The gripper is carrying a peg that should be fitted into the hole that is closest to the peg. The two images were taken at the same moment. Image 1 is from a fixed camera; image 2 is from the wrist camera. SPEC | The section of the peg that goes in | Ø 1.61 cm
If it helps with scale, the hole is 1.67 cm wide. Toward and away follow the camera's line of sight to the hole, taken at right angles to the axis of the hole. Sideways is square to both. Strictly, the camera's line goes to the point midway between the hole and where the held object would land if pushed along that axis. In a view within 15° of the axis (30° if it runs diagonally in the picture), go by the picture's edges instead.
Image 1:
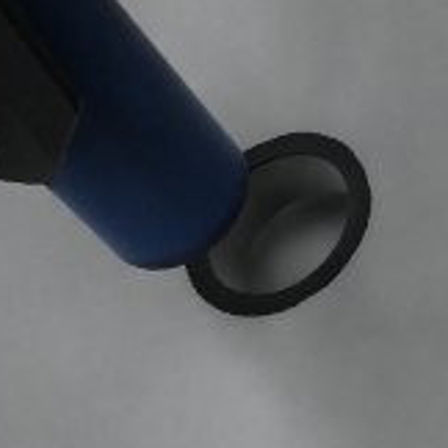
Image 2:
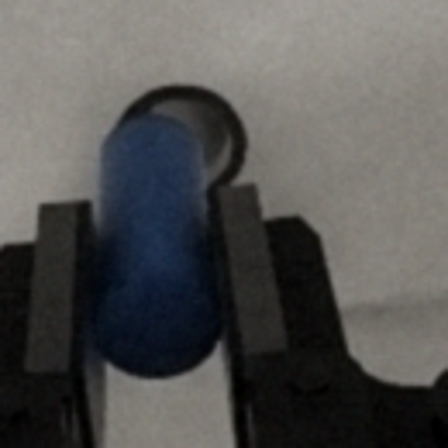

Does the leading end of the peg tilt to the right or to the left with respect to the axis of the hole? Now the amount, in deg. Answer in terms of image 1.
Left, 2°
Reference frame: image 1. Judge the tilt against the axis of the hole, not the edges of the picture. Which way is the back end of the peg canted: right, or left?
It's canted right.
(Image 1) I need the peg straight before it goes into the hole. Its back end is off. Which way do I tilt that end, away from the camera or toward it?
Away from the camera.
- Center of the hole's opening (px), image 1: (276, 222)
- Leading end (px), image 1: (177, 200)
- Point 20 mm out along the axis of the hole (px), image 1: (176, 119)
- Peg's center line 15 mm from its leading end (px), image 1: (102, 118)
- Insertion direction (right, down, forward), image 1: [0.42, 0.44, 0.79]
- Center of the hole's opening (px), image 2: (180, 147)
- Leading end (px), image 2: (150, 159)
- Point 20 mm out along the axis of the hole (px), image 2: (183, 193)
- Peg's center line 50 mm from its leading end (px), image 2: (159, 327)
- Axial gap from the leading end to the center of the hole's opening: 1.23 cm
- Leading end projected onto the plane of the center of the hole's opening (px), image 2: (150, 132)
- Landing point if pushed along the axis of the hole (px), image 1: (238, 259)
